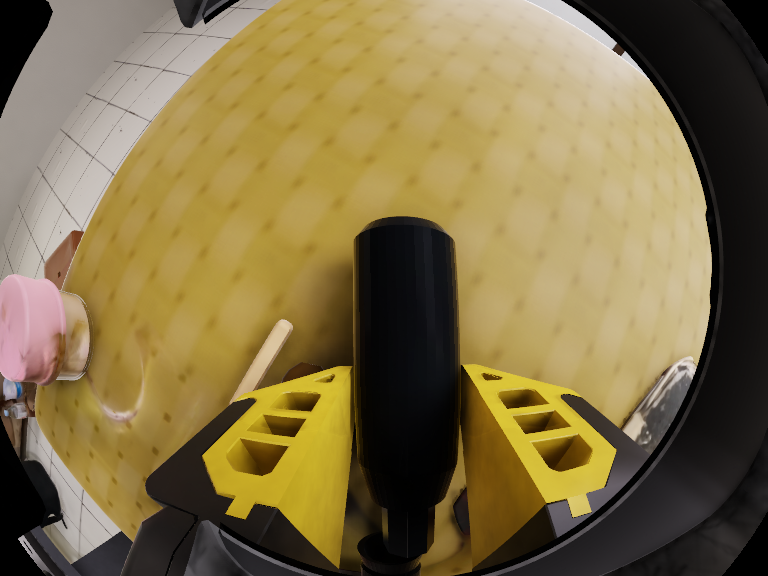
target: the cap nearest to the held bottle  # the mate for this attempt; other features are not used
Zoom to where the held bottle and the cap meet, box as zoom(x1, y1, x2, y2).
zoom(320, 346, 550, 576)
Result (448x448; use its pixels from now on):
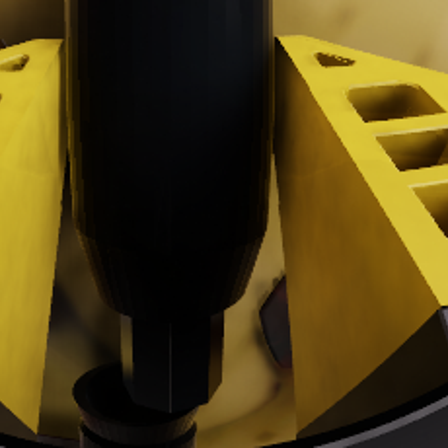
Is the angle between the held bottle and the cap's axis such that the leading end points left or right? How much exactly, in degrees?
1° right
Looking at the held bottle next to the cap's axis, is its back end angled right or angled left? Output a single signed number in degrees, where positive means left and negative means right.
1
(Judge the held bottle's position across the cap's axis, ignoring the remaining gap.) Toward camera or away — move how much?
3 mm away from the camera.
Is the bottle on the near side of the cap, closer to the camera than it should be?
Yes
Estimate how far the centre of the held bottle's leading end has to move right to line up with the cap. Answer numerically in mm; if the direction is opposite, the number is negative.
-6
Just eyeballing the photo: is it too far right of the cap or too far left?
It's too far right.
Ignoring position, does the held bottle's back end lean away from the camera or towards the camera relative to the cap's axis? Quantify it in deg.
0°
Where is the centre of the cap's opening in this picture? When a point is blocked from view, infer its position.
(139, 391)
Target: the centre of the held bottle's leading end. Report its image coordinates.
(172, 383)
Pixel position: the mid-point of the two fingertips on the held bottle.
(169, 64)
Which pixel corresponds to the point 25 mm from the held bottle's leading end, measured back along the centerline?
(173, 282)
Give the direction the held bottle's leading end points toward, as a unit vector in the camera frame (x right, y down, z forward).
[0.02, 0.99, -0.15]
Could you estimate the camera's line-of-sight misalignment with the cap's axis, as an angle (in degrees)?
50
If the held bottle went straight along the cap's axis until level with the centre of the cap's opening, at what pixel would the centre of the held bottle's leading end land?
(171, 399)
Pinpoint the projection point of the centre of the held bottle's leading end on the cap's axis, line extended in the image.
(139, 375)
